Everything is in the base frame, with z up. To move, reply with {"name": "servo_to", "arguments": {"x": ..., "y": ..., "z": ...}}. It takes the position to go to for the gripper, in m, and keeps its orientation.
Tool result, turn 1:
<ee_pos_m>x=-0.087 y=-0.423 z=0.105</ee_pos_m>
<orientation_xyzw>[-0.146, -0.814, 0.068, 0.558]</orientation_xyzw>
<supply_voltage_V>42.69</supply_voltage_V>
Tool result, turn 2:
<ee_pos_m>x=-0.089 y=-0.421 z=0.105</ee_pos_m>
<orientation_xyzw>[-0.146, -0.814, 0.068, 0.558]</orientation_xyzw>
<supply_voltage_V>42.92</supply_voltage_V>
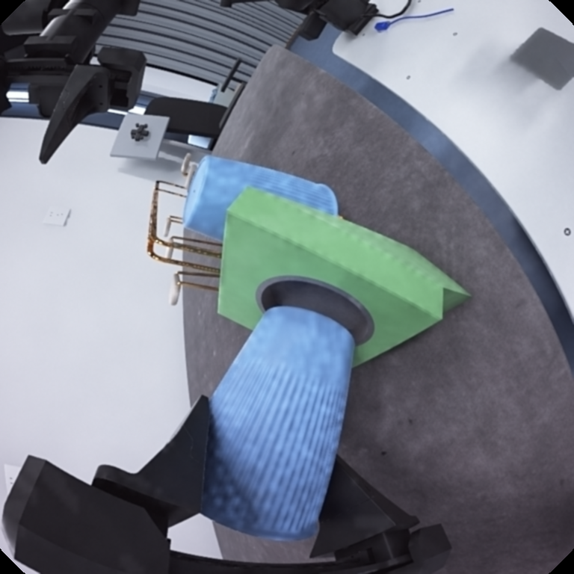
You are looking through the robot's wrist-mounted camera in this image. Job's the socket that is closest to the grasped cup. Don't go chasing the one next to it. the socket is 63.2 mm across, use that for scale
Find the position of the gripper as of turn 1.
x=-0.087 y=-0.423 z=0.105
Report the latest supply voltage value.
42.92 V
